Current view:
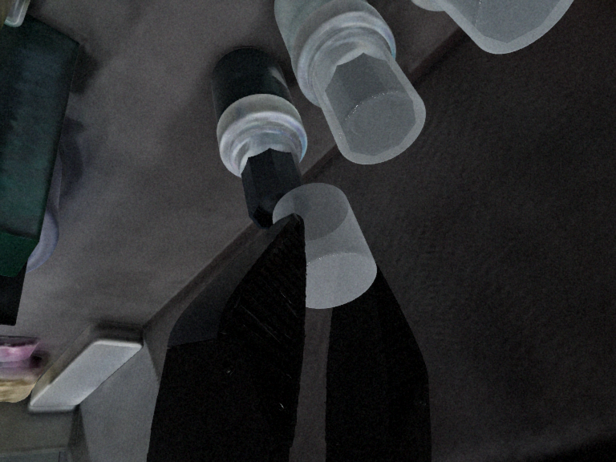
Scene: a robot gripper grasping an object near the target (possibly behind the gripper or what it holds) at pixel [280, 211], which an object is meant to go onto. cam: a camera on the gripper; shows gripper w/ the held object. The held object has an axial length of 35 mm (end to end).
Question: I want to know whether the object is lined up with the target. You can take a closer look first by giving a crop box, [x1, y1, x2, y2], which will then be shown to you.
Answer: [210, 120, 390, 300]
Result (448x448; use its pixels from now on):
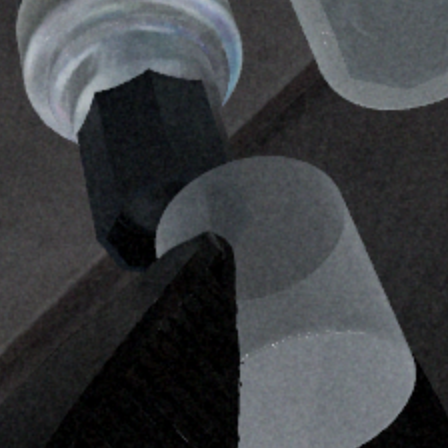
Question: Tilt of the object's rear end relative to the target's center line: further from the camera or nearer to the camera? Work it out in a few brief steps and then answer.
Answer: Leading end at [251, 233]
30 mm back along its center line: [298, 376]
If it were straight, that would be at [301, 392]
The difference has a component of 14.4 px nearer to the camera
At about 3.32 px/mm, that's 14.4 / 3.32 = 4.3 mm
Its rear end leans asin(4.3 / 30) = 8° that way, so its leading end points further from the camera
Answer: nearer
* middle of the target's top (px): [176, 228]
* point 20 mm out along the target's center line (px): [201, 328]
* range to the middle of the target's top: 15.7 cm
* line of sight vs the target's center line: 51°
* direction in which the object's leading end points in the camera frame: [-0.21, -0.70, 0.68]
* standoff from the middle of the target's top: 4.6 mm
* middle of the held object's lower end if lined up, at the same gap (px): [181, 250]
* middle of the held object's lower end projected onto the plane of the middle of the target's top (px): [244, 212]
